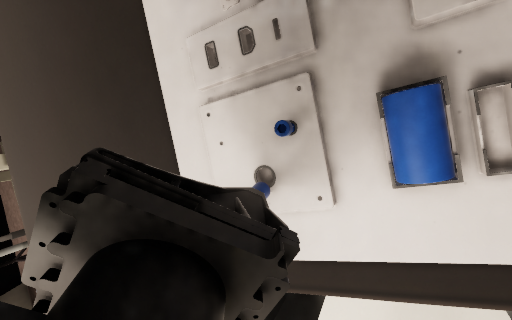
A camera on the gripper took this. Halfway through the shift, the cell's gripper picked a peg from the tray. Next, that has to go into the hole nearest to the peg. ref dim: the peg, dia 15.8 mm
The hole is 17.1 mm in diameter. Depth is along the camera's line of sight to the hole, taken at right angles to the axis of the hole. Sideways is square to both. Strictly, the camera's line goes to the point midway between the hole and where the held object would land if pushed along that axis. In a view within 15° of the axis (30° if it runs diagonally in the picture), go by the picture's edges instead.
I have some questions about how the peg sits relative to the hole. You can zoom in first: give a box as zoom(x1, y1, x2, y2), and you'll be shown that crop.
zoom(210, 140, 310, 240)
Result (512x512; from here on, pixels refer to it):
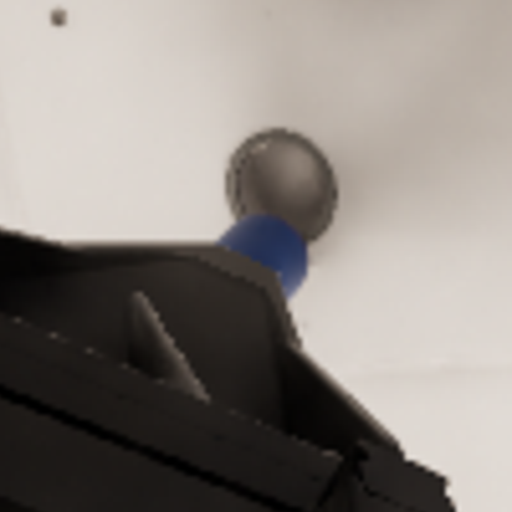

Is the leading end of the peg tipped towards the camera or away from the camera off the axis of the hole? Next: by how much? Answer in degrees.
Can't tell exactly from this view: somewhere between 19° towards and 11° away. I'd look again from closer, or from another side.

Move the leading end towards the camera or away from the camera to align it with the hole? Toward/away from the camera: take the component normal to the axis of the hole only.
towards

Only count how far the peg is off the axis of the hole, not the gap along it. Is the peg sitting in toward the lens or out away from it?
out

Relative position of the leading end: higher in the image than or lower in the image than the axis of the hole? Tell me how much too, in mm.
lower, 9.0 mm

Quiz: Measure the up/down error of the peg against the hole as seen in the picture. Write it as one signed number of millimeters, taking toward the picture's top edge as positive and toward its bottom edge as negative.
-9.0 mm

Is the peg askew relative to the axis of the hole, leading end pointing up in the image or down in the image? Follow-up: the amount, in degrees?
Can't tell exactly from this view: somewhere between 27° up and 3° down. A closer look or another angle would help.
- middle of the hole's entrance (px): (280,190)
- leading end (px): (265,257)
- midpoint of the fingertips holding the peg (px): (208,307)
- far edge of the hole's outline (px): (241,211)
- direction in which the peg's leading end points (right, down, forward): [0.32, -0.21, 0.92]
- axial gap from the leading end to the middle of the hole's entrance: 5.8 mm
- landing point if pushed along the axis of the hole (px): (279,249)
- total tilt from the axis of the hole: 8°
